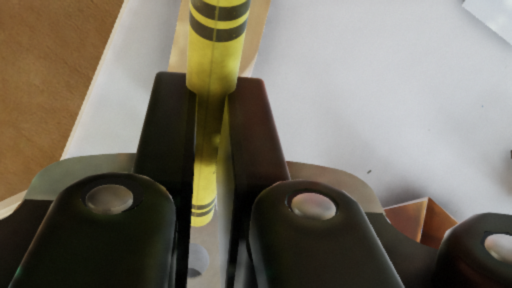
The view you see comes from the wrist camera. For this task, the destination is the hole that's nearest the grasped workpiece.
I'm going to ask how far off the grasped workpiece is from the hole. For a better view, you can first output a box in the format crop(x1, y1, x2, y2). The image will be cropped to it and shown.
crop(110, 118, 280, 288)
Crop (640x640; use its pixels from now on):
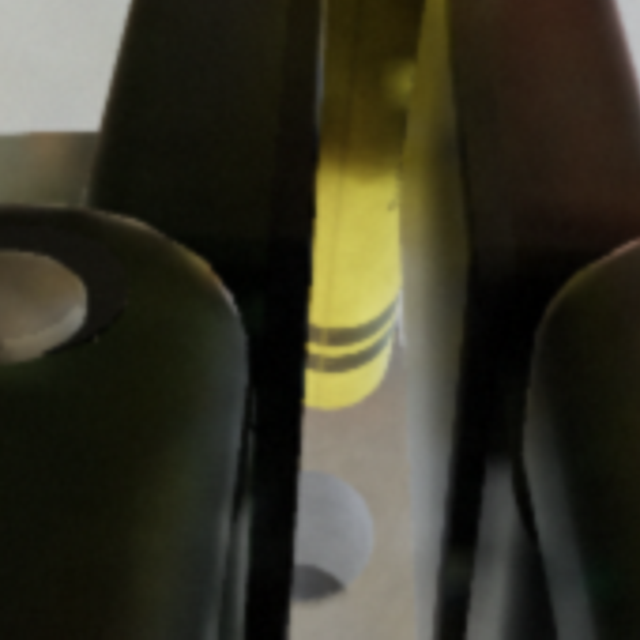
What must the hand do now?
Tilt the grasped workpiece's back end 4° away from the camera, pivoting on its leading end. Shift the grasped workpiece 0.002 m towards the camera. Then slide it straight in.
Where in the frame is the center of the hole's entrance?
(304, 534)
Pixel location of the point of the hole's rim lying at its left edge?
(234, 527)
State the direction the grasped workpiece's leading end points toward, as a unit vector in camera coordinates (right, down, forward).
[-0.14, 0.52, 0.84]
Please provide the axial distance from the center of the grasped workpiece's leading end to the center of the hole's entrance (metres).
0.025 m
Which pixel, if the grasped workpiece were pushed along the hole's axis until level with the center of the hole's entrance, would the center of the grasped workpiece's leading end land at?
(308, 509)
